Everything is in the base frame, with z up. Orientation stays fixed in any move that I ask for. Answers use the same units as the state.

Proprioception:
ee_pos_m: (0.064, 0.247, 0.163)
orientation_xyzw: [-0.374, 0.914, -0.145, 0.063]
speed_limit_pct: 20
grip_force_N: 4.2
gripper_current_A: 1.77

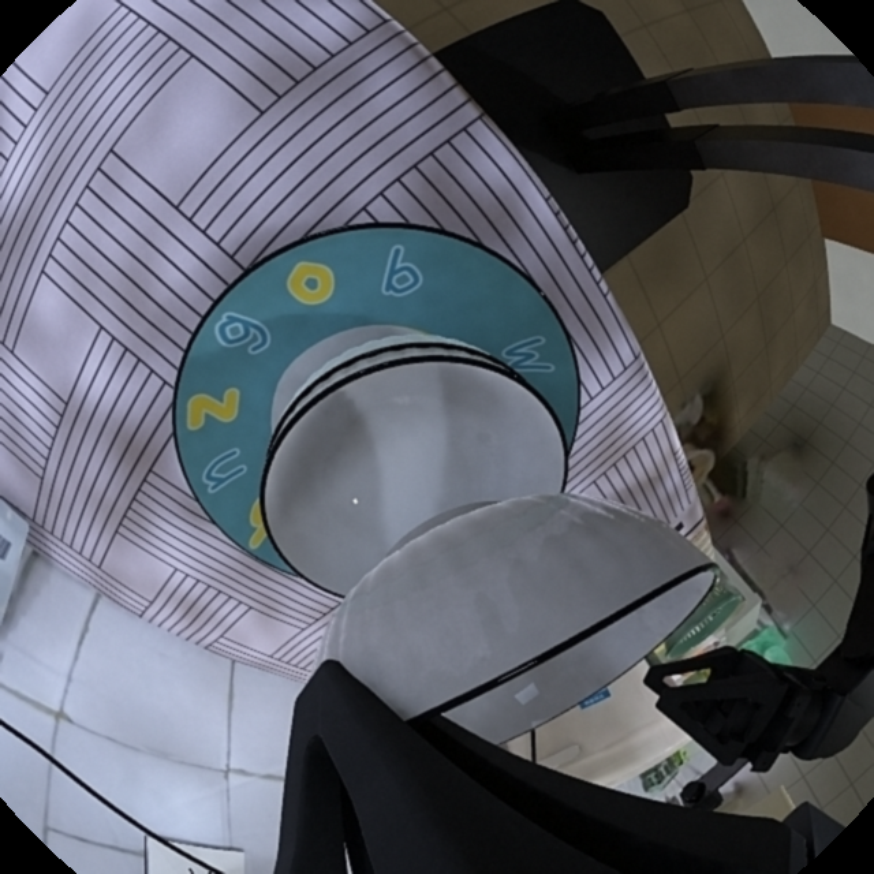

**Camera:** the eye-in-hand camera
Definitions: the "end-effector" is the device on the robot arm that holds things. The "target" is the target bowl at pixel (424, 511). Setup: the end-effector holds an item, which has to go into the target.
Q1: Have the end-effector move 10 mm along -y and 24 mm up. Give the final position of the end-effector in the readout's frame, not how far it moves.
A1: (0.064, 0.237, 0.187)
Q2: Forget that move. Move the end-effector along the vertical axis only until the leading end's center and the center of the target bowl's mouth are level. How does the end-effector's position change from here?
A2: (0.000, 0.000, -0.023)
